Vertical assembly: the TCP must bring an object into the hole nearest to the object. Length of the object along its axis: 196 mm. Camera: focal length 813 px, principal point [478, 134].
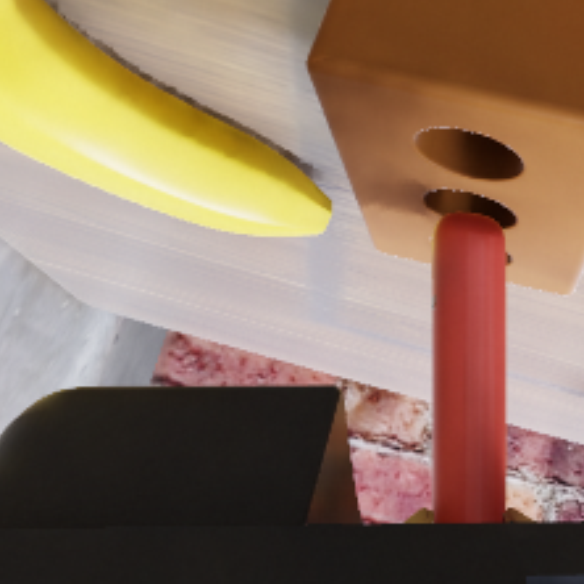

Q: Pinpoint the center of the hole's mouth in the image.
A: [469, 210]

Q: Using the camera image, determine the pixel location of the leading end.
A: [468, 214]

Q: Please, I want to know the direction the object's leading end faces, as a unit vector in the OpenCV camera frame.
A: [0.07, -0.94, 0.35]

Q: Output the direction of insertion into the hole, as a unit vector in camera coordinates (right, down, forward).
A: [0.23, -0.87, 0.43]

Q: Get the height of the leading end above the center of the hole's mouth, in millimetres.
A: 2

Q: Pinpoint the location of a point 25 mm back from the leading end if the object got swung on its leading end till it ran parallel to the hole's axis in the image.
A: [437, 333]

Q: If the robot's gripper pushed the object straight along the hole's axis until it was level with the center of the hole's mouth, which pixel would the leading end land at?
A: [470, 206]

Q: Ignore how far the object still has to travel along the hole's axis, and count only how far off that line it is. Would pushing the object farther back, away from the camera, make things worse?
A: No

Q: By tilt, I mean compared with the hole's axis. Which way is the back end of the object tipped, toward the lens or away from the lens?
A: Away from the lens

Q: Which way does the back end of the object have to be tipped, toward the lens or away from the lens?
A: Toward the lens

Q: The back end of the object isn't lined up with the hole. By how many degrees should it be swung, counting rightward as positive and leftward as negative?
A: -10.1°

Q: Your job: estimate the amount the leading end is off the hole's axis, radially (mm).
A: 2
